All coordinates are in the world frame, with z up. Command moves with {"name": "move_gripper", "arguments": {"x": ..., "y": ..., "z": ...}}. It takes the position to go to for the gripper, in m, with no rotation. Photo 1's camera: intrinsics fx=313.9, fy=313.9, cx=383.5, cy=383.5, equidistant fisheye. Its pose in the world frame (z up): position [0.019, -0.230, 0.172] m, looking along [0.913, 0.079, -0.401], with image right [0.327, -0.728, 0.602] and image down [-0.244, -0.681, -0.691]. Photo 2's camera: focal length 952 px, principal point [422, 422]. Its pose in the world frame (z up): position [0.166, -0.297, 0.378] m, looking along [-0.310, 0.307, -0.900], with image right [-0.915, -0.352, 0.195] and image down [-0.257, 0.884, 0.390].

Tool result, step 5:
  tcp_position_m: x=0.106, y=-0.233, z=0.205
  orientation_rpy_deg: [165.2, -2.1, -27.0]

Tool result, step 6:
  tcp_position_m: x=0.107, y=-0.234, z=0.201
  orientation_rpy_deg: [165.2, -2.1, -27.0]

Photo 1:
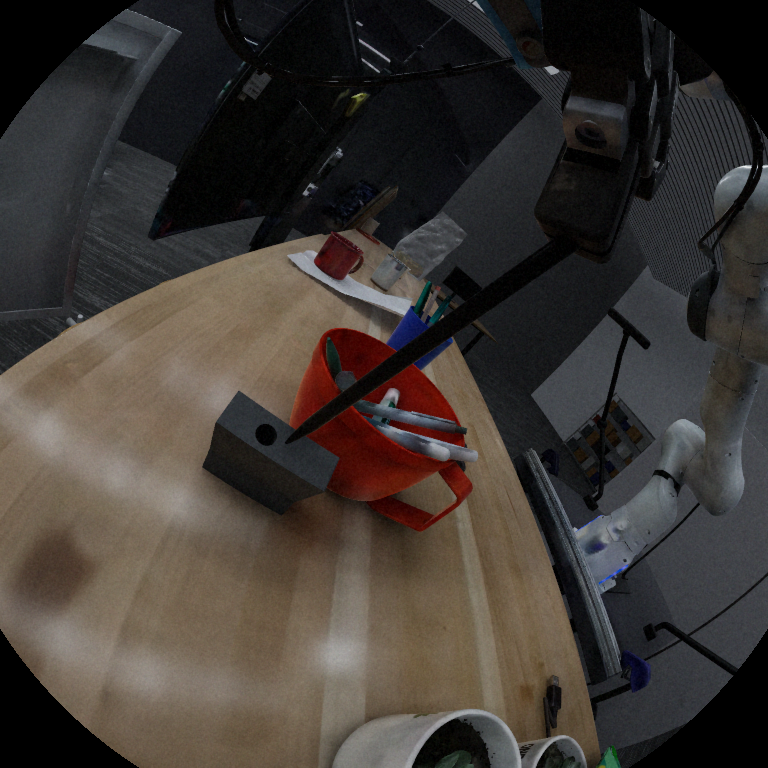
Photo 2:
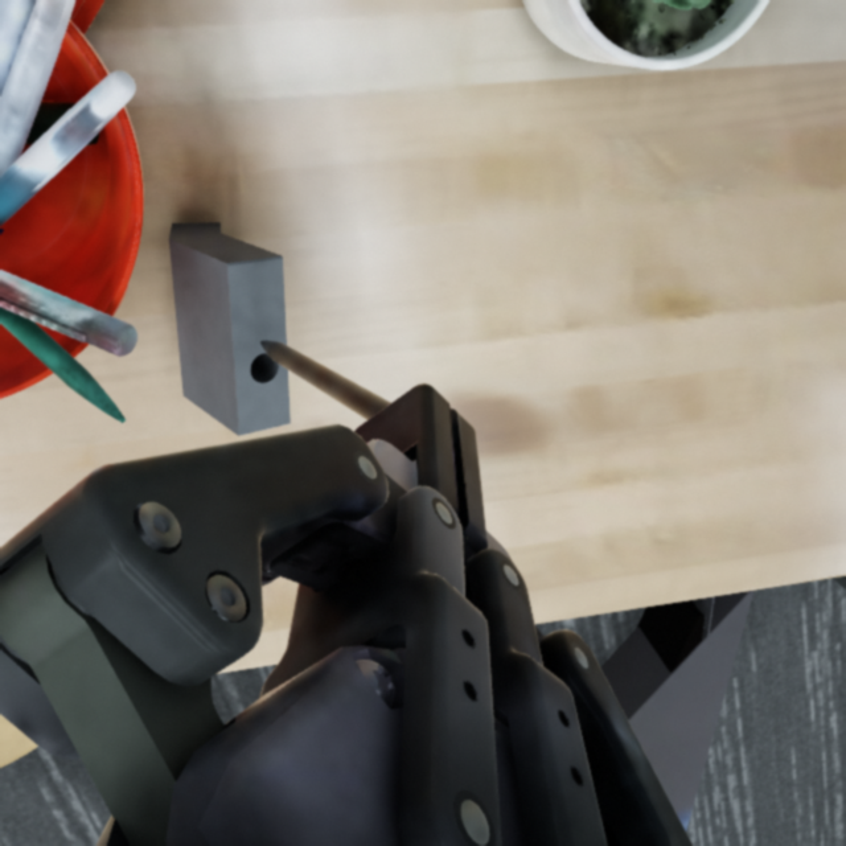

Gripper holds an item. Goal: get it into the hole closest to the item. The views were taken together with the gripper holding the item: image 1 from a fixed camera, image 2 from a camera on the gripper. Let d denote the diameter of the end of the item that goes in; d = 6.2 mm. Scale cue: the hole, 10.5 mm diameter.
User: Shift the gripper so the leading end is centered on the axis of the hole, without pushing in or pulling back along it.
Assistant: {"name": "move_gripper", "arguments": {"x": 0.102, "y": -0.225, "z": 0.201}}

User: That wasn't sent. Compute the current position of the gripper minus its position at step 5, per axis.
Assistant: x=0.001, y=-0.001, z=-0.004

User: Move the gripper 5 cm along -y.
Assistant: {"name": "move_gripper", "arguments": {"x": 0.107, "y": -0.284, "z": 0.201}}
